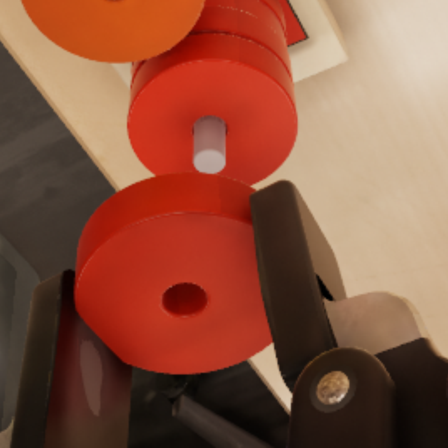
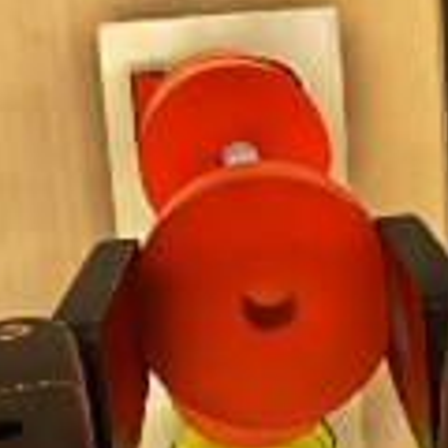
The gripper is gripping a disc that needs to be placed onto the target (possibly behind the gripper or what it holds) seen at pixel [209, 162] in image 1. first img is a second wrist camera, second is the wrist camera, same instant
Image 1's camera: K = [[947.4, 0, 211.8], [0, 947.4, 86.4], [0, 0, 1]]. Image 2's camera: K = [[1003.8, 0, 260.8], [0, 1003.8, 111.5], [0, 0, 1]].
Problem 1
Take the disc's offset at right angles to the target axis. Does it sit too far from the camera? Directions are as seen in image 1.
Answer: No.
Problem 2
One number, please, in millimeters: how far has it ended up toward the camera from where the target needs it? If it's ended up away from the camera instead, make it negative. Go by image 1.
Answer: +8.7 mm
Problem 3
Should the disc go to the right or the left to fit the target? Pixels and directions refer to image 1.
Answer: It should go to the right.
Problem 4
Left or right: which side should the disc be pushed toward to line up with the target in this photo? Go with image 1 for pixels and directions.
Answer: right
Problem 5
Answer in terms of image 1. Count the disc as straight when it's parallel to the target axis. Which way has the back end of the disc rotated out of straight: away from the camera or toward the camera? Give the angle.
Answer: Toward the camera, 3°
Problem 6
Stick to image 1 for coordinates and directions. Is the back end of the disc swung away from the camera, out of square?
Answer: No
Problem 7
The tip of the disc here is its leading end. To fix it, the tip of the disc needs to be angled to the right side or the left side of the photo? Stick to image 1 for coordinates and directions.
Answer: It needs to be angled to the right side.
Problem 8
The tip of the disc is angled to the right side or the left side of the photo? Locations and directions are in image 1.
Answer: It is angled to the left side.
